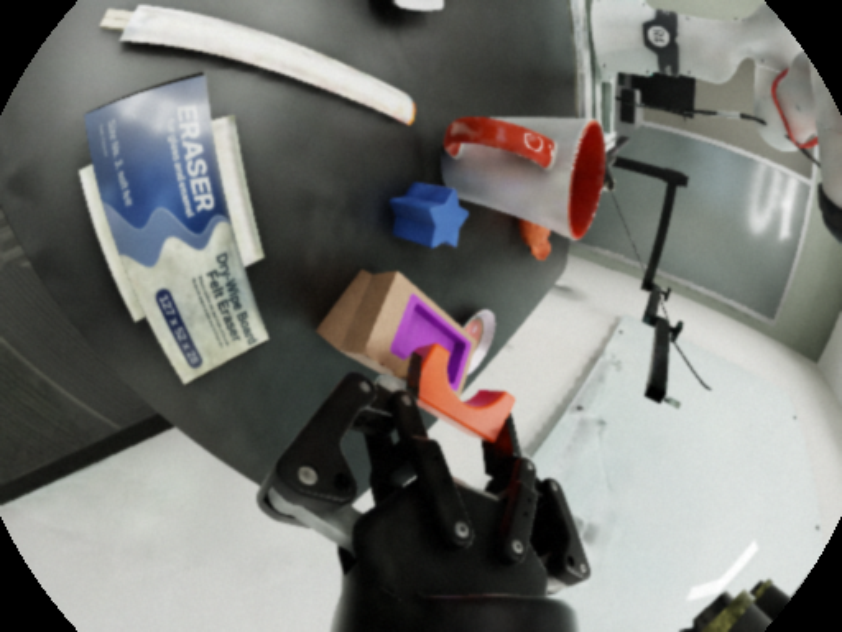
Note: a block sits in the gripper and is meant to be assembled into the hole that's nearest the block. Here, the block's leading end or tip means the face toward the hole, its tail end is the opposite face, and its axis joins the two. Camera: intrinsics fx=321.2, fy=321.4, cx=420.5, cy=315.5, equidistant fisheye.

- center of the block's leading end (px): (443, 393)
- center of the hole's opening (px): (436, 346)
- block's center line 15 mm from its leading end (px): (455, 394)
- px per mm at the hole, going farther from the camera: 0.9
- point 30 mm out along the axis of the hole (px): (471, 349)
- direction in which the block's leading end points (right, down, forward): [-0.36, 0.18, 0.92]
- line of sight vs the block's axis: 25 degrees
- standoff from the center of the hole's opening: 0.0261 m
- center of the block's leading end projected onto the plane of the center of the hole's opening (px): (413, 387)

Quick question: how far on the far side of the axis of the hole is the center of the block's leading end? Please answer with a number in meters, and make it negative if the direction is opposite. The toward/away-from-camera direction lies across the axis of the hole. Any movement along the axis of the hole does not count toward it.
-0.0184

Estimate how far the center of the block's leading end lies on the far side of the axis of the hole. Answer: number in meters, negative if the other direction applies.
-0.0184

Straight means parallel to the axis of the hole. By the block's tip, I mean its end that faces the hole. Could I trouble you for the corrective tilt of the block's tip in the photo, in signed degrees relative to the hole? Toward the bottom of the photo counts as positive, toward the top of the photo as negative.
-5°

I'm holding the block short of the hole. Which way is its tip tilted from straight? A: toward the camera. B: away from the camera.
B

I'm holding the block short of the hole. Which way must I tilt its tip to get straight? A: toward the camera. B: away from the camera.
A

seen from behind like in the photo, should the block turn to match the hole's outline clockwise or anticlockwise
anticlockwise
